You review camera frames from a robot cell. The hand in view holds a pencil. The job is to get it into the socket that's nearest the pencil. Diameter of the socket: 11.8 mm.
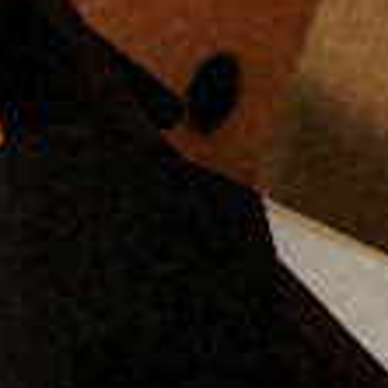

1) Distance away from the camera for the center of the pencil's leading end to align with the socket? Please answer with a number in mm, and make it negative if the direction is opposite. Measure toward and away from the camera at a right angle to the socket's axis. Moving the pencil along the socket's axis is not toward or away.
2

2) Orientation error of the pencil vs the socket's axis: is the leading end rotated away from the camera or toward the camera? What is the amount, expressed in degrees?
toward, 11°
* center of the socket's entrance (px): [212, 92]
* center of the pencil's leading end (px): [177, 119]
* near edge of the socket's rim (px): [233, 102]
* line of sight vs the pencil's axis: 68°
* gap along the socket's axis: 5 mm
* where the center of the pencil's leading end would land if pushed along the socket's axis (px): [201, 131]
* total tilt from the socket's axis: 15°
